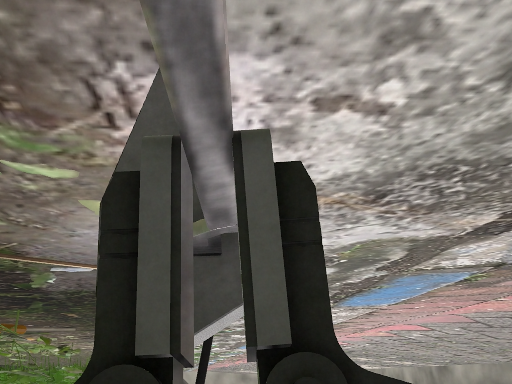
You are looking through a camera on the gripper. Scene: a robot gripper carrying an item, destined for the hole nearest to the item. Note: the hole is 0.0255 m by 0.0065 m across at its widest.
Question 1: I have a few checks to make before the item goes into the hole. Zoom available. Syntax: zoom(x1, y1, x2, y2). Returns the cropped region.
zoom(110, 60, 410, 360)
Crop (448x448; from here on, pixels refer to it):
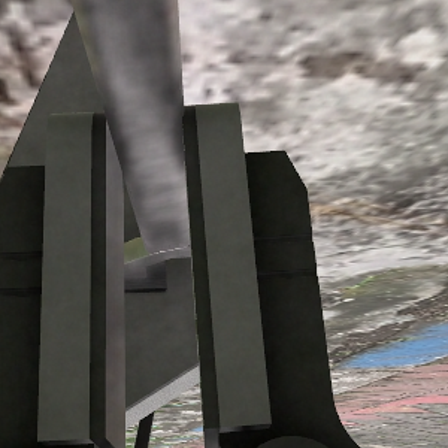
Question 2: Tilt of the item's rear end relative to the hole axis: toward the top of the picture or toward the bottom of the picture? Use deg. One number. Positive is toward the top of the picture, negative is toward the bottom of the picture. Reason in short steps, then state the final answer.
Leading end at (171, 263)
50 mm back along its center line: (160, 198)
If it were straight, that would be at (165, 189)
The difference has a component of 8.7 px toward the bottom of the picture
At about 6.31 px/mm, that's 8.7 / 6.31 = 1.4 mm
Its rear end leans asin(1.4 / 50) = 2° that way, so its leading end points toward the top of the picture
Answer: -2
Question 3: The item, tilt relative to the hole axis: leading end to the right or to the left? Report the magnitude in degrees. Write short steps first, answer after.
Leading end at (171, 263)
50 mm back along its center line: (160, 198)
If it were straight, that would be at (165, 189)
The difference has a component of 4.6 px to the left
At about 6.63 px/mm, that's 4.6 / 6.63 = 0.7 mm
Its rear end leans asin(0.7 / 50) = 1° that way, so its leading end points to the right
Answer: right, 1°
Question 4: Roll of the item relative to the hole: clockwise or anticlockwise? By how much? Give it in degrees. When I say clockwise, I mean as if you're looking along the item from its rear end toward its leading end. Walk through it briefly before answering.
Across its leading end, its midline runs from (136, 270) to (206, 256)
Matched to the hole, that would run from (135, 264) to (207, 262)
So it's rolled about 9° anticlockwise
Answer: anticlockwise, 9°
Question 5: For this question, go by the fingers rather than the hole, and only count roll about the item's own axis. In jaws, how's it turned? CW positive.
-8°
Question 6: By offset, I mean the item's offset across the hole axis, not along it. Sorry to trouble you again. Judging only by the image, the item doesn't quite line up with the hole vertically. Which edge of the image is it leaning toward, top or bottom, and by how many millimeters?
Top, 2.7 mm
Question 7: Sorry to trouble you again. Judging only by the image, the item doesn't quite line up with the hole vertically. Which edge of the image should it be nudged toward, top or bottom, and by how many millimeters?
Bottom, 2.7 mm
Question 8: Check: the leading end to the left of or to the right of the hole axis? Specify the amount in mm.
right, 13.8 mm
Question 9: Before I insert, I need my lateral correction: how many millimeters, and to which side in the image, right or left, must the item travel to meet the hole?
13.8 mm, left
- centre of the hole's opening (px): (104, 278)
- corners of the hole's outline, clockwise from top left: (43, 264), (166, 261), (166, 291), (42, 295)
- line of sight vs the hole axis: 13°
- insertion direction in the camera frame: [-0.03, 0.30, 0.95]
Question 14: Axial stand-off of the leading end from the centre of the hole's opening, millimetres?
Unclear when looking along the axis: probably 0 to 17 mm. A side view would help.
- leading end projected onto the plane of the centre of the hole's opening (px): (172, 266)
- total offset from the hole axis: 14.1 mm
